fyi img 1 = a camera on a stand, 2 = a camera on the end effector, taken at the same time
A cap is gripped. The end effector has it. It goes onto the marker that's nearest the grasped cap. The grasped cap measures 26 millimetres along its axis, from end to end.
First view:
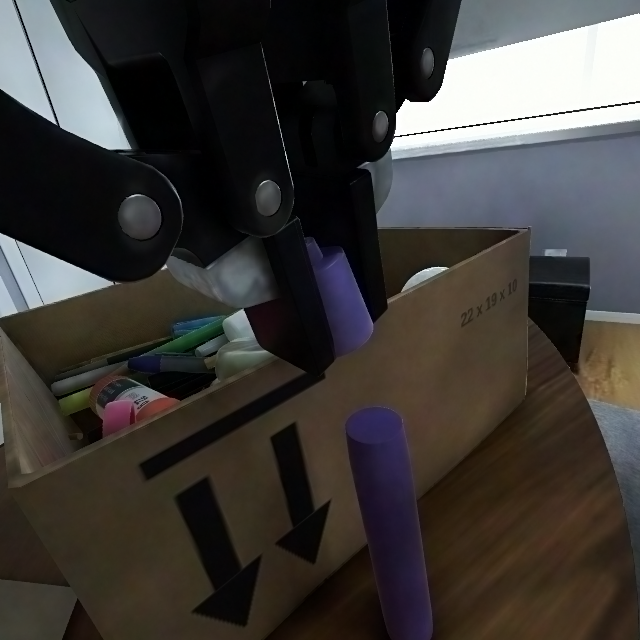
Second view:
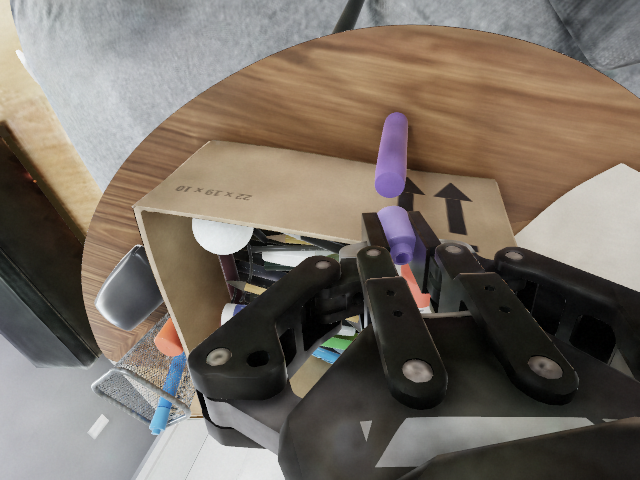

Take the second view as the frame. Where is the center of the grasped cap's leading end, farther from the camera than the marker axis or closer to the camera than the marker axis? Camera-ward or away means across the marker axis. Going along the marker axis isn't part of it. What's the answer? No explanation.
Farther

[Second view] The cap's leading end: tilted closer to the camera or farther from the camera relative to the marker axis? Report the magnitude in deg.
Closer, 7 degrees

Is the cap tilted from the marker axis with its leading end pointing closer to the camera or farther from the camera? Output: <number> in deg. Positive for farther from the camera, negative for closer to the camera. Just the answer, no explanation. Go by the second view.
-7

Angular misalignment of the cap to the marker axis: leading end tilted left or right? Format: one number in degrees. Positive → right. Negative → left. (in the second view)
-15

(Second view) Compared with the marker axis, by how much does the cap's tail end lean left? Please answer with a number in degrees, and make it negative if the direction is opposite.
-15

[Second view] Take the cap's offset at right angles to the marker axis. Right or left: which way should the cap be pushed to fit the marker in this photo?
It should be pushed to the left.

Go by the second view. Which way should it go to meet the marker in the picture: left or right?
Left
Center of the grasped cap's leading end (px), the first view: (344, 338)
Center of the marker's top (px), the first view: (373, 423)
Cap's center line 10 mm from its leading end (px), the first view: (326, 305)
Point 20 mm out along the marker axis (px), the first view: (363, 358)
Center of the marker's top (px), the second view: (389, 185)
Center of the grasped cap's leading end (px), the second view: (390, 218)
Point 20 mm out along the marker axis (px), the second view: (386, 205)
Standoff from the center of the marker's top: 26.3 mm
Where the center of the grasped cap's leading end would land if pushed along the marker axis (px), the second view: (394, 190)
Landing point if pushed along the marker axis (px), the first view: (359, 425)
